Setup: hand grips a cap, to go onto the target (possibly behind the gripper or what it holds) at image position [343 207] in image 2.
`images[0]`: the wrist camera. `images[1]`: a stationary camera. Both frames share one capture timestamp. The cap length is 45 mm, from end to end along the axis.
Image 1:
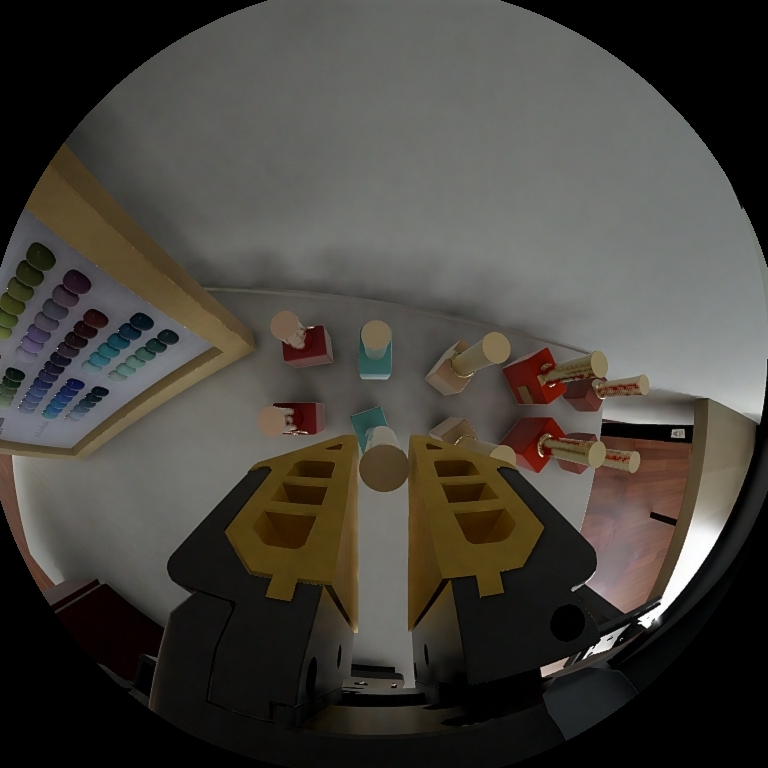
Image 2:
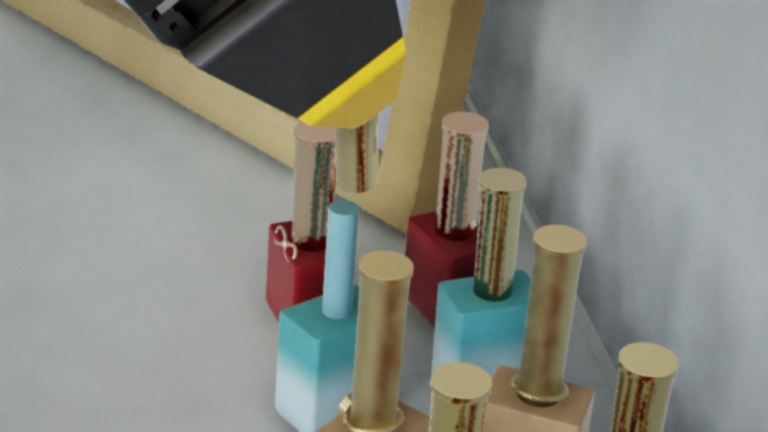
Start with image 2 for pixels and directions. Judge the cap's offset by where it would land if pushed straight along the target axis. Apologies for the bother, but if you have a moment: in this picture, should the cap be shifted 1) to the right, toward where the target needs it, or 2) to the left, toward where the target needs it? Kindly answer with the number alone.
2
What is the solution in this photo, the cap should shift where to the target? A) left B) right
A
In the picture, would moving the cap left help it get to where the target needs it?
Yes
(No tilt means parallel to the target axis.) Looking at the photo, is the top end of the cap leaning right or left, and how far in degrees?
Left, 5°
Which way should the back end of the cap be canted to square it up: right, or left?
It should be canted right.
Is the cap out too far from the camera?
No
